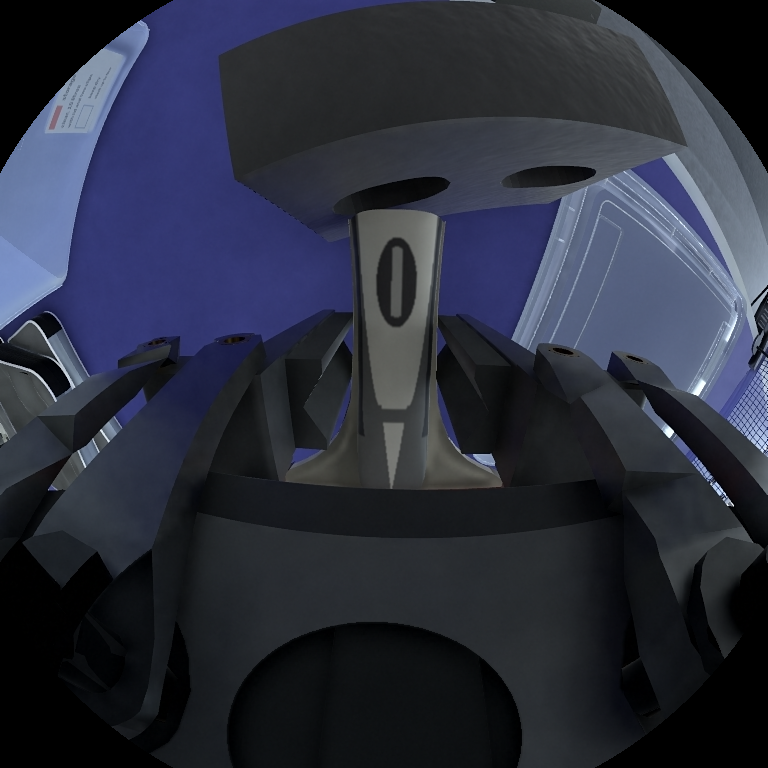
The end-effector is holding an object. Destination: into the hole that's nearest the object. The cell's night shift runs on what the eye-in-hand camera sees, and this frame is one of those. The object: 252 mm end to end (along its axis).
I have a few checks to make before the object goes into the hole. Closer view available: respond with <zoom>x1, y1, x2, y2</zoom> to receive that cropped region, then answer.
<zoom>90, 110, 560, 580</zoom>
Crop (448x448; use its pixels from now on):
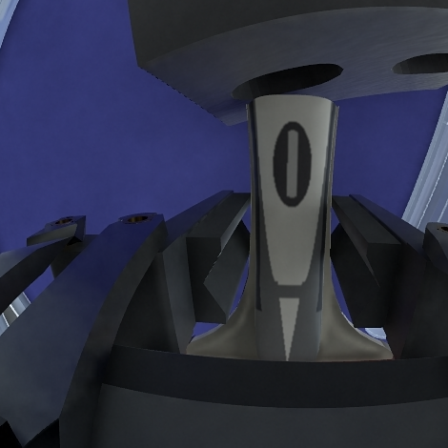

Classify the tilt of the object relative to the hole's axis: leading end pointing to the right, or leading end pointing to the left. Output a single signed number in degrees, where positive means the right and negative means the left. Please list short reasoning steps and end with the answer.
Leading end at (292, 105)
50 mm back along its center line: (290, 234)
If it were straight, that would be at (322, 228)
The difference has a component of 31.4 px to the left
At about 2.58 px/mm, that's 31.4 / 2.58 = 12.2 mm
Its tail end leans asin(12.2 / 50) = 14° that way, so its leading end points to the right
=> 14

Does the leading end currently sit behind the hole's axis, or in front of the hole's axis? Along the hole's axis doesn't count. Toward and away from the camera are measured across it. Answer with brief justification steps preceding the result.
Leading end at (292, 105), hole at (287, 82)
Gap along the axis ≈ 6.1 mm
Pushed straight in, it lands at (288, 91)
Its miss has a component of 9.5 px away from the viewer
Scale that way ≈ 0.71 px/mm
Offset = 9.5 / 0.71 = 13.4 mm
=> Behind

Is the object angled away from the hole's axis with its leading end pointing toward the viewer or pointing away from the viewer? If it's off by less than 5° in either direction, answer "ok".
Away
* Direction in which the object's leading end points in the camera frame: [0.02, -0.99, -0.15]
